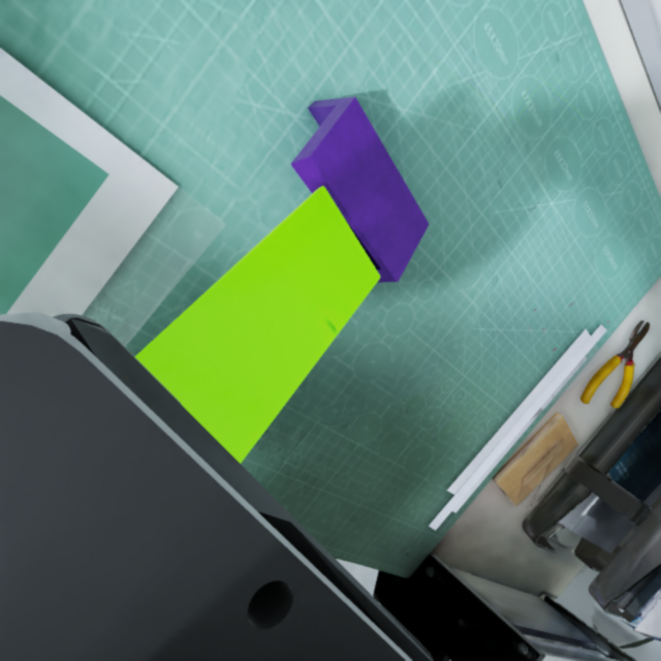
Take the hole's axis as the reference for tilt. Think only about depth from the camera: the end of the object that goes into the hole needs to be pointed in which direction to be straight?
Toward the camera

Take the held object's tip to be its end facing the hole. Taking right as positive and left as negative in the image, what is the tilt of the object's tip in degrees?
7°

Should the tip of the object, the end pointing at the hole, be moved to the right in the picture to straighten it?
No

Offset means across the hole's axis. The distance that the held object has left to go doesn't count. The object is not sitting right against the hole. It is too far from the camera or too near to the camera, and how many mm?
Too near to the camera, by 16.3 mm.

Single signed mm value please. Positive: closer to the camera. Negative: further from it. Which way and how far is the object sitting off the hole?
16.3

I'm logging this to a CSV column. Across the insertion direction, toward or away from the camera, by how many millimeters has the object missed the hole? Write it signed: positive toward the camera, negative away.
16.3

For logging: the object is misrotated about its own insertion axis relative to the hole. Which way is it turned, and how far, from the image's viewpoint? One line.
counterclockwise 6 degrees
